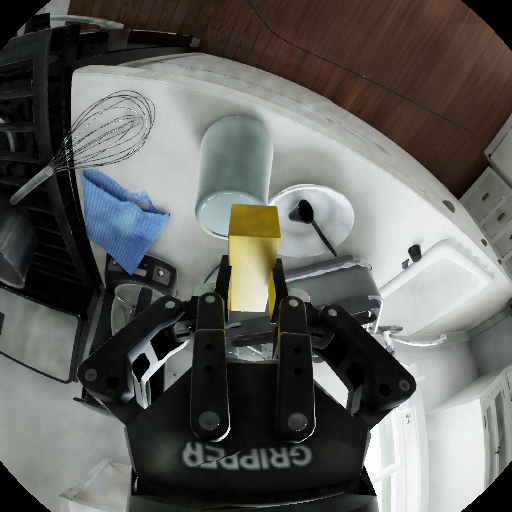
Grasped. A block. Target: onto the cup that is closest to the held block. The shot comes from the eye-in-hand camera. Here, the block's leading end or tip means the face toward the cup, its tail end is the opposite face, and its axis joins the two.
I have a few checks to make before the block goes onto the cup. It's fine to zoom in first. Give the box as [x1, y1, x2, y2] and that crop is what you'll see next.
[120, 140, 340, 360]
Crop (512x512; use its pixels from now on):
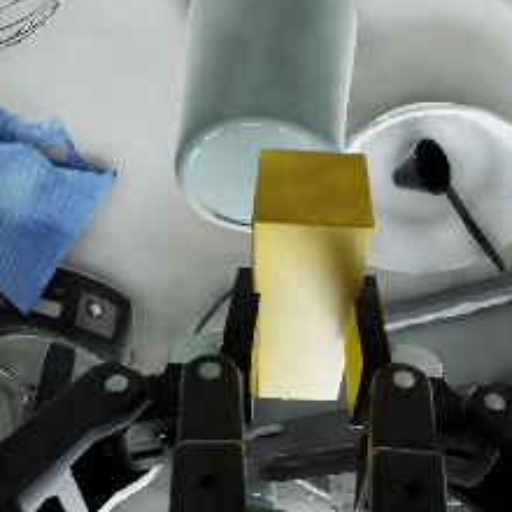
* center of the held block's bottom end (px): (304, 258)
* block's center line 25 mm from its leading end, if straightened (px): (304, 328)
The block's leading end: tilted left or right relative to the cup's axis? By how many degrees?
right, 1 degree
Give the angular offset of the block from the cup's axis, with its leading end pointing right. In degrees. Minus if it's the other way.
1
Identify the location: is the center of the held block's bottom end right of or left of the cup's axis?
right
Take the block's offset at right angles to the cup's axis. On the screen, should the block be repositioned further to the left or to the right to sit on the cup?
It should be repositioned further to the left.
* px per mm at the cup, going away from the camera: 2.2
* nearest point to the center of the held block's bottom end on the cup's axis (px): (250, 250)
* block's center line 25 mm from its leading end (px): (303, 326)
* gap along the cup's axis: 32.3 mm
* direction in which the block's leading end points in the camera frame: [-0.01, -0.75, 0.66]
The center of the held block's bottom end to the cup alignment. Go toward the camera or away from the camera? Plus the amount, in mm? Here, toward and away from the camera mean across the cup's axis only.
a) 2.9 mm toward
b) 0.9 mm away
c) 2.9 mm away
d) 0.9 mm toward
a
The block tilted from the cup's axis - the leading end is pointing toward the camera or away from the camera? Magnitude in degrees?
away, 3 degrees
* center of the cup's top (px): (257, 178)
